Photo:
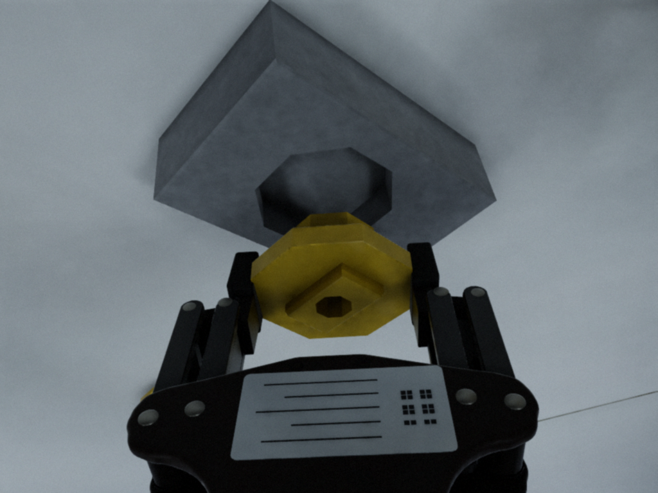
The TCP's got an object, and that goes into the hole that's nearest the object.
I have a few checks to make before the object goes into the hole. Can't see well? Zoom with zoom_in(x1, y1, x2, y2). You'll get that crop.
zoom_in(220, 110, 450, 340)
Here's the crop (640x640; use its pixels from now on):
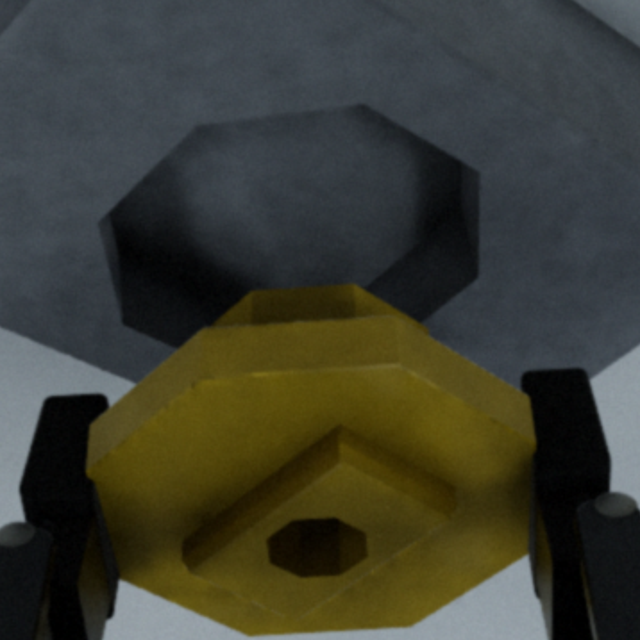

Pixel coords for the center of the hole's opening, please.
(295, 251)

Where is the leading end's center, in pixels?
(311, 367)

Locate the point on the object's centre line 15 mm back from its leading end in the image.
(314, 465)

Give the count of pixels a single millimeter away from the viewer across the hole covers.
5.4

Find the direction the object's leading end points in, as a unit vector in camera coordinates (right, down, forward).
[-0.02, -0.75, 0.66]

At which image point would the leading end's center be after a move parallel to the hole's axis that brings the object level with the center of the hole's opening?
(296, 264)

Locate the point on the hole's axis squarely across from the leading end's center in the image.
(310, 354)

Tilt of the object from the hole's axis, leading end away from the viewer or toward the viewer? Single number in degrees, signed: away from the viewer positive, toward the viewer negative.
4

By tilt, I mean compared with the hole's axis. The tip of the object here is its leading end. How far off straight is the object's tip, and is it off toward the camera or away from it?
4°, away from the camera

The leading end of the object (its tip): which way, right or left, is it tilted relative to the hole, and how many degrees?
Right, 5°

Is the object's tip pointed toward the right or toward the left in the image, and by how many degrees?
Toward the right, 5°

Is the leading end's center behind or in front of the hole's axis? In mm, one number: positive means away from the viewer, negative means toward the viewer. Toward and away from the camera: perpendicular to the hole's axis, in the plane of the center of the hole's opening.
2.5
